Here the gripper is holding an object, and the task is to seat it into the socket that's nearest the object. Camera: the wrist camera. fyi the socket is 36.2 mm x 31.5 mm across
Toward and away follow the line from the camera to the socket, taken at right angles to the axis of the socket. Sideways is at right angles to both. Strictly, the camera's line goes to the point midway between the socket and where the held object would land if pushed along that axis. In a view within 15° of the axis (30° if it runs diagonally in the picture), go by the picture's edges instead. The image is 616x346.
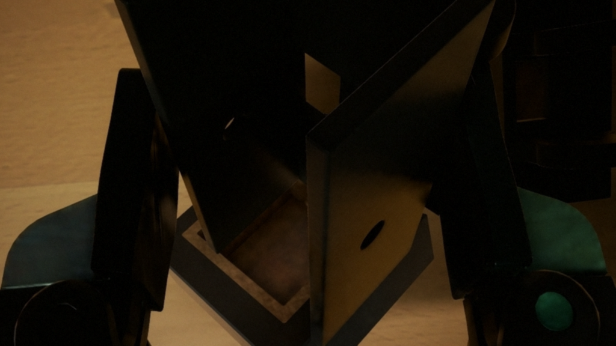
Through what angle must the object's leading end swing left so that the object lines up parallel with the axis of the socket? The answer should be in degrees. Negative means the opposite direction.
-8
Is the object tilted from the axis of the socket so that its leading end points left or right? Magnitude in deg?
8 degrees left
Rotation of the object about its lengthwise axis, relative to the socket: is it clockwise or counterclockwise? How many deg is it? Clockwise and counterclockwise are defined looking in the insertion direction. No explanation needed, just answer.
1 degree counterclockwise
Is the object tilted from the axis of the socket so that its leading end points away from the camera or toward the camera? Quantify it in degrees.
14 degrees away
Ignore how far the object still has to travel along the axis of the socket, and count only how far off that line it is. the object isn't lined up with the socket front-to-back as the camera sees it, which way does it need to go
back, away from the camera
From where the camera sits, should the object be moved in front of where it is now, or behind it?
behind
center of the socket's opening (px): (280, 225)
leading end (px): (308, 249)
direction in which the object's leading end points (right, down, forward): [0.02, 0.52, 0.85]
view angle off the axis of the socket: 39 degrees
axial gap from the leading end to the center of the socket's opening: 10.1 mm
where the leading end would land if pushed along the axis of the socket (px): (318, 271)
